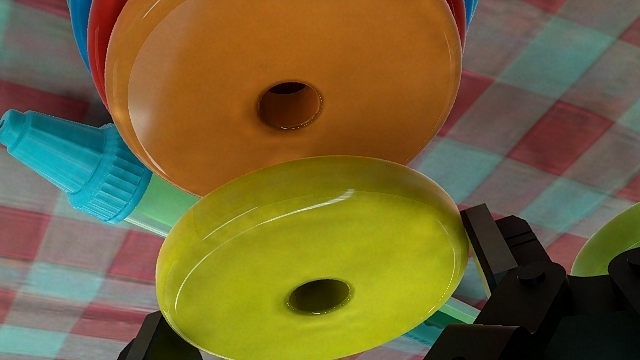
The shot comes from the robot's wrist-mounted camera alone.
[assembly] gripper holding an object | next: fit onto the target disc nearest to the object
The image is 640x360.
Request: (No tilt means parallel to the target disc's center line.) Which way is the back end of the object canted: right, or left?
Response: It's canted right.
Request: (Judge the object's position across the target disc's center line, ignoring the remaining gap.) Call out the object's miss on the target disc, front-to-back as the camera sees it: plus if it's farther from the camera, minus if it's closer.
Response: +27.3 mm
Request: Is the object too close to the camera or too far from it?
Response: Too far
